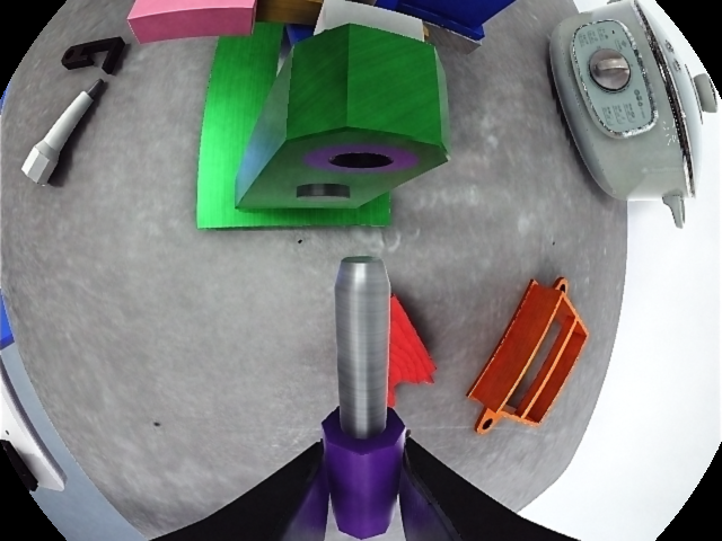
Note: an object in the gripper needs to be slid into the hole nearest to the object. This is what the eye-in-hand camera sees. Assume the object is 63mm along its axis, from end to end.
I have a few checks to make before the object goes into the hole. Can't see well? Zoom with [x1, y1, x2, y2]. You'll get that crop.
[230, 30, 610, 410]
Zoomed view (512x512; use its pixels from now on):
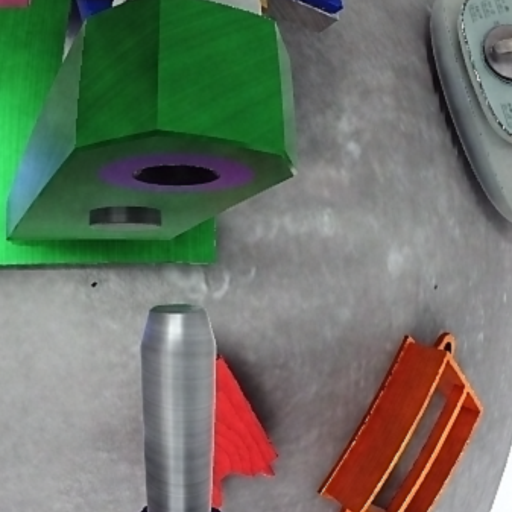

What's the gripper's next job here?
Move the object 4.6 mm to the far side. Then push it straight in.
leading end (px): (177,307)
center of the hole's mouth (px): (176,175)
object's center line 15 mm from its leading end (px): (178,438)
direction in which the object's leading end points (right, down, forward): [-0.01, -0.99, -0.16]
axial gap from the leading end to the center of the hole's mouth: 14.8 mm
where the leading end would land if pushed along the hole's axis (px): (176,165)
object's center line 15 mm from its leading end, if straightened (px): (178,438)
